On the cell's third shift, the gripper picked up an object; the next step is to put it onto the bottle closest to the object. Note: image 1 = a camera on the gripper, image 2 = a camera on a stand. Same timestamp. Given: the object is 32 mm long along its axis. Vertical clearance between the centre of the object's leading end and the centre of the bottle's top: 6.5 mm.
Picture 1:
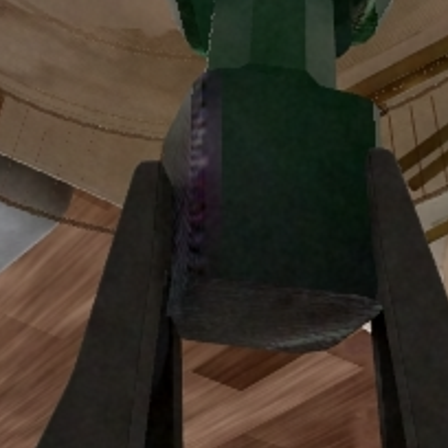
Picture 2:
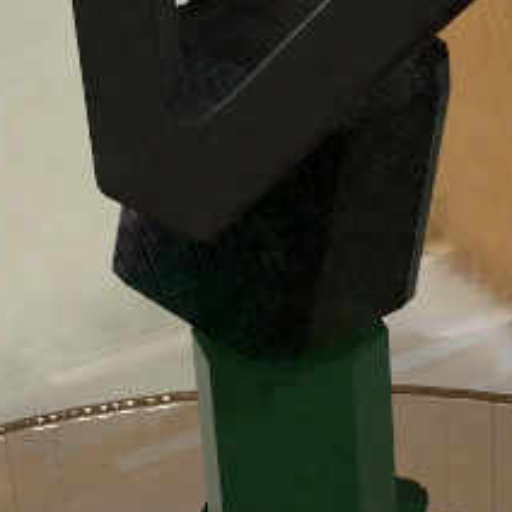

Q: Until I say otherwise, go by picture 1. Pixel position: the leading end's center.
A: (268, 131)

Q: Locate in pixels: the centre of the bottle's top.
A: (267, 115)

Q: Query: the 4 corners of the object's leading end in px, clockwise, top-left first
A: (204, 60), (392, 102), (318, 188), (155, 157)

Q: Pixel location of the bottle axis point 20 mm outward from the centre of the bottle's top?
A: (263, 206)

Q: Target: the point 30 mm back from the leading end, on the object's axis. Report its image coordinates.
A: (267, 306)

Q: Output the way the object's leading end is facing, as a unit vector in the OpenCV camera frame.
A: [0.01, -0.85, 0.52]

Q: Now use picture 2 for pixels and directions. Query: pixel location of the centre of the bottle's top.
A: (289, 328)

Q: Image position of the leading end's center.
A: (264, 277)

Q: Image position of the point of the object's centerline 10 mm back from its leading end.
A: (276, 205)

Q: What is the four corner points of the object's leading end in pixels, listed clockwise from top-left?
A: (90, 262), (260, 191), (434, 291), (268, 373)

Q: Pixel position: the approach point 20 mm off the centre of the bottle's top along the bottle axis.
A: (278, 179)

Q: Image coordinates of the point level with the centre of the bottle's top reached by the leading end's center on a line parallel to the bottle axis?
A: (267, 324)

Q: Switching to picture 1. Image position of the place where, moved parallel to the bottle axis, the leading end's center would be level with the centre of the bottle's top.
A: (269, 103)

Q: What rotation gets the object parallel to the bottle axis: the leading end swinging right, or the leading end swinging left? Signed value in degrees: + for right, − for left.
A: 2

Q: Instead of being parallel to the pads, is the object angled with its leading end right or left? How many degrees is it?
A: right, 2 deg

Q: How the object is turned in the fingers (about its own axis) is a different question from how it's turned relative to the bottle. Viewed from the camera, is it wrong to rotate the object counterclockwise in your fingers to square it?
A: No

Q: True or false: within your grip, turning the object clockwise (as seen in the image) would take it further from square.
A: True

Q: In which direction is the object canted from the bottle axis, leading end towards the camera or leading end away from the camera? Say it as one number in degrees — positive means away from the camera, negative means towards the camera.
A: -12

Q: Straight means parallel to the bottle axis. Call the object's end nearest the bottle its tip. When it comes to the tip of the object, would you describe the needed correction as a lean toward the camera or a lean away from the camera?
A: Away

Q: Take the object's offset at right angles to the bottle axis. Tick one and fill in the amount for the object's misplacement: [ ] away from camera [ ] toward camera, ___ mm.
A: Toward camera, 2.9 mm

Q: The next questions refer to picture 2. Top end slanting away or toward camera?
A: toward

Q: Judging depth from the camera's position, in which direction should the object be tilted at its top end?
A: Away from the camera's position

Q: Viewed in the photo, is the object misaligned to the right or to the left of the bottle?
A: Left

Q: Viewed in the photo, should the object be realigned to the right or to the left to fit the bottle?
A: Right
